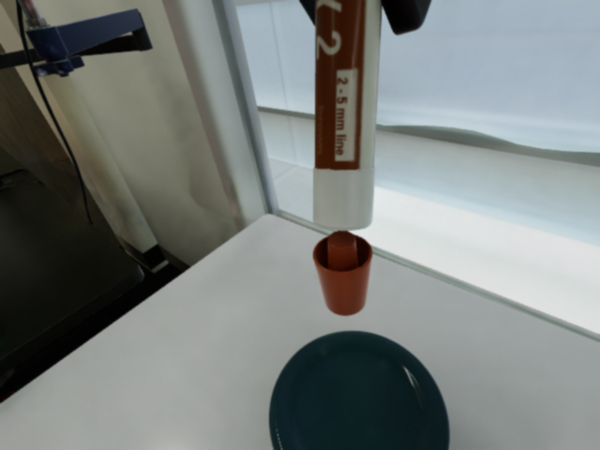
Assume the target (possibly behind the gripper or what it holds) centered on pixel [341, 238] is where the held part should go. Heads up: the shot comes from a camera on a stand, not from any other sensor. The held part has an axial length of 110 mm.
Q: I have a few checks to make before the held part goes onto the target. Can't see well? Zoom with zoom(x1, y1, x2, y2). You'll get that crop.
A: zoom(260, 120, 420, 280)
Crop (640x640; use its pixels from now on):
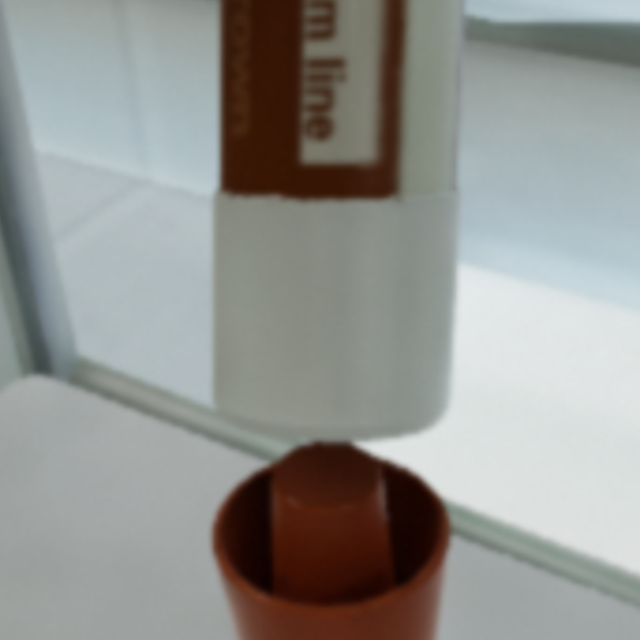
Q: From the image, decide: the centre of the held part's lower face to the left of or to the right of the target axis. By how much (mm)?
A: right, 0.6 mm
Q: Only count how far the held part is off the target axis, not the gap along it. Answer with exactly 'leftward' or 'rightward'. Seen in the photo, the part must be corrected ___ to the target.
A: leftward
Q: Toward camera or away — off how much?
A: 1.4 mm away from the camera.
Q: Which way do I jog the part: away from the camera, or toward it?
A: toward
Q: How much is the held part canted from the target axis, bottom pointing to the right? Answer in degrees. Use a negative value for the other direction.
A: -5
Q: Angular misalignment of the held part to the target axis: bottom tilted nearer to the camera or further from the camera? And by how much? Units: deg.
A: nearer, 23°
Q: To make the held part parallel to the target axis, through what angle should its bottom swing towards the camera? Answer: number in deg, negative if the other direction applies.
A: -23
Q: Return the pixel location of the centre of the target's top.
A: (325, 472)
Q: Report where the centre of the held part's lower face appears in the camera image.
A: (330, 413)
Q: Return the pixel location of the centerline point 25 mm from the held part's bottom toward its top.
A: (337, 70)
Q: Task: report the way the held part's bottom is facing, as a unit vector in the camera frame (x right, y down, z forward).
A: [0.01, 0.97, 0.25]
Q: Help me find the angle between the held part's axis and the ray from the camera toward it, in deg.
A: 76°
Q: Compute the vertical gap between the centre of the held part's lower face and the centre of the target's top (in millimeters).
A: 4.6 mm
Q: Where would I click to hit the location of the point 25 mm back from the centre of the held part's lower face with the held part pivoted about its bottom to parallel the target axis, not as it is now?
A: (310, 103)
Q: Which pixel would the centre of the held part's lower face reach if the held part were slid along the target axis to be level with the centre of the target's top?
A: (333, 460)
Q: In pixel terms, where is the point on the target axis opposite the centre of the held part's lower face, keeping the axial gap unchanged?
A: (322, 425)
